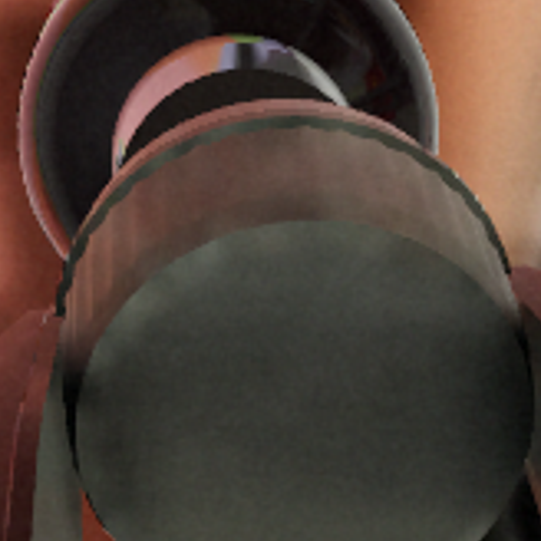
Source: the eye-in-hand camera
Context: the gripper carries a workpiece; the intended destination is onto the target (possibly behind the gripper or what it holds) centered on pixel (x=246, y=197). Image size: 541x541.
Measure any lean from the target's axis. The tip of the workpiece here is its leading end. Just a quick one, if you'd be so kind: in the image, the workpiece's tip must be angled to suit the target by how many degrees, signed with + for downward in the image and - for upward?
+12.3°
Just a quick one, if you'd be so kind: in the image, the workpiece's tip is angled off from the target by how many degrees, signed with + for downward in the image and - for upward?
-12.3°
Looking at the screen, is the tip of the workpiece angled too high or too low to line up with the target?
Too high
